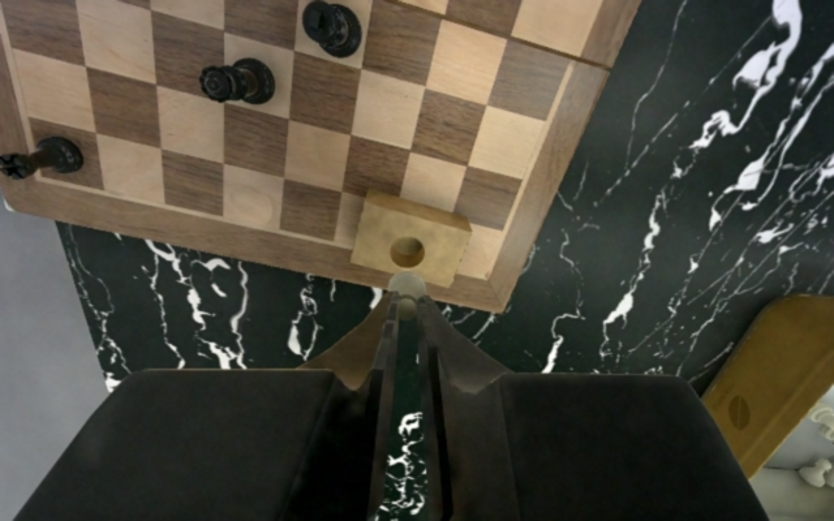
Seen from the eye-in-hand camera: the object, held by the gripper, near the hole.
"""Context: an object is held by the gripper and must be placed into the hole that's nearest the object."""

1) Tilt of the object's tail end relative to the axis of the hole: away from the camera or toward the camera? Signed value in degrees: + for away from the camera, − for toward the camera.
-7

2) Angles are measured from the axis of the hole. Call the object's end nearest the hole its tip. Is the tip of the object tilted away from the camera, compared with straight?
Yes

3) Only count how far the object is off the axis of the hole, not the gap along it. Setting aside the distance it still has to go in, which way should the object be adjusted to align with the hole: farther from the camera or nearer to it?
Nearer

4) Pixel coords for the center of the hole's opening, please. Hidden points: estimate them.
(407, 252)

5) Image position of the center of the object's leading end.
(407, 287)

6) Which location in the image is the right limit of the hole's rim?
(424, 253)

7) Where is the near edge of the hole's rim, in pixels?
(407, 236)

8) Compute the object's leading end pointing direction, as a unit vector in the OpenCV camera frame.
[-0.01, -0.35, 0.94]

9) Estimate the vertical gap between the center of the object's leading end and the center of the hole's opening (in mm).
30.7

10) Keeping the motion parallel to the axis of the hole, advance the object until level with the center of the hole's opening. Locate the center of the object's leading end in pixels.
(407, 255)
